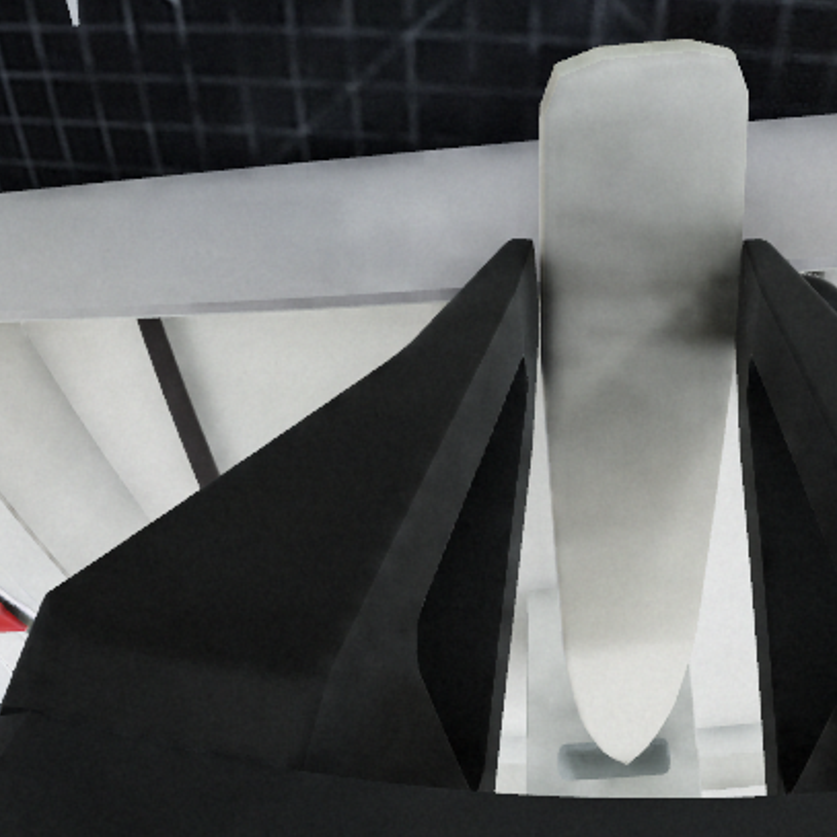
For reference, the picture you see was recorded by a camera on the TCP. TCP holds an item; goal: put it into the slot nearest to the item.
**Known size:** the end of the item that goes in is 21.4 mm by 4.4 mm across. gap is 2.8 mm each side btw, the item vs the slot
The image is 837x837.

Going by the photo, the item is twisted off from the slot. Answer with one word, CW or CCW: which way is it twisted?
CCW
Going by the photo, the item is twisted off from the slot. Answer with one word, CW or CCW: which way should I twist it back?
CW
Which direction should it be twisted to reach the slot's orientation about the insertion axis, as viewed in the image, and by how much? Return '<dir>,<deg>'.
clockwise,9.2
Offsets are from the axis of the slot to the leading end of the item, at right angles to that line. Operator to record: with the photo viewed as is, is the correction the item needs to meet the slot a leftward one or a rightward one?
Leftward
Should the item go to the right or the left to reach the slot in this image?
The left
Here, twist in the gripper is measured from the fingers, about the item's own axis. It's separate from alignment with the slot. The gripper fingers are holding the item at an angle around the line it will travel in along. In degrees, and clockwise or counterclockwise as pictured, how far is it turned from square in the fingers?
13.0 degrees, counterclockwise
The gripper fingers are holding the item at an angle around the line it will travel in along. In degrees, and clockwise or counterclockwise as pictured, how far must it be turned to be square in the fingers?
13.0 degrees, clockwise
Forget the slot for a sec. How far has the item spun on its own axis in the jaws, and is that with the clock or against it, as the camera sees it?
13.0 degrees against the clock
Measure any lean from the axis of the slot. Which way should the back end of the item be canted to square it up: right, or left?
It should be canted left.
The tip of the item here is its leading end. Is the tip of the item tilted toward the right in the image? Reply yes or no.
no
